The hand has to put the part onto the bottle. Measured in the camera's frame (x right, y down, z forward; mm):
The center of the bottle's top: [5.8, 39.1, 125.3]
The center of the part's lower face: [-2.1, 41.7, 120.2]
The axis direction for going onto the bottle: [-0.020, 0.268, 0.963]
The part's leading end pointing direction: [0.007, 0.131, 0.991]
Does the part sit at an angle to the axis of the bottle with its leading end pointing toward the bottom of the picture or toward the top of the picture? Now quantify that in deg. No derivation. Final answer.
8° up

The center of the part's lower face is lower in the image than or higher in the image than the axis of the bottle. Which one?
lower

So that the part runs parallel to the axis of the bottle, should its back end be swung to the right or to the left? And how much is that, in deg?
2° right

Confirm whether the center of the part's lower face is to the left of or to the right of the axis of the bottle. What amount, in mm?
8.0 mm left
